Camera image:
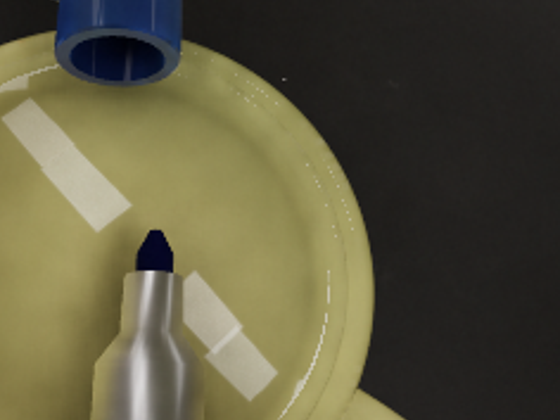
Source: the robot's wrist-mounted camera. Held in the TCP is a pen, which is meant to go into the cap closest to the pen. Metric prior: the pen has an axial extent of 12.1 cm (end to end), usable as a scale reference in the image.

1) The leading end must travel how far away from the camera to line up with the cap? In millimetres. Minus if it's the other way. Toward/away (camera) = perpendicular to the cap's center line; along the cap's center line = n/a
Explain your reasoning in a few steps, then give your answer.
Leading end at (156, 229), cap at (117, 59)
Gap along the axis ≈ 23.4 mm
Pushed straight in, it lands at (161, 62)
Its miss has a component of 0.3 px away from the camera
Scale that way ≈ 3.41 px/mm
Offset = 0.3 / 3.41 = 0.1 mm
Answer: -0.1
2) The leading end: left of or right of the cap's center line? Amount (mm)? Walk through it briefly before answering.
Leading end at (156, 229), cap at (117, 59)
Gap along the axis ≈ 23.4 mm
Pushed straight in, it lands at (161, 62)
Its miss has a component of 43.9 px right
Scale that way ≈ 7.26 px/mm
Offset = 43.9 / 7.26 = 6.0 mm
Answer: 6.0 mm right
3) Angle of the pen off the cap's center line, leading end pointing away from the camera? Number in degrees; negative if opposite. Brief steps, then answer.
If it were straight, the pen would be seen about 77° from end-on
It's seen about 72° from end-on
Its rear end leans 77 - 72 = 5° towards the camera, so its leading end points away from the camera
Answer: 5
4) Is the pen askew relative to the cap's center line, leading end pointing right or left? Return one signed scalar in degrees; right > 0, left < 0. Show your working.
Leading end at (156, 229)
20 mm back along its center line: (149, 390)
If it were straight, that would be at (149, 390)
The difference has a component of 0.8 px left
At about 8.51 px/mm, that's 0.8 / 8.51 = 0.1 mm
Its rear end leans asin(0.1 / 20) = 0° that way
Answer: 0
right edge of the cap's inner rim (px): (165, 62)
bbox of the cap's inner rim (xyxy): [70, 35, 165, 81]
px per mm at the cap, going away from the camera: 3.4
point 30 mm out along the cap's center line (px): (104, 278)
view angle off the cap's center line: 62°
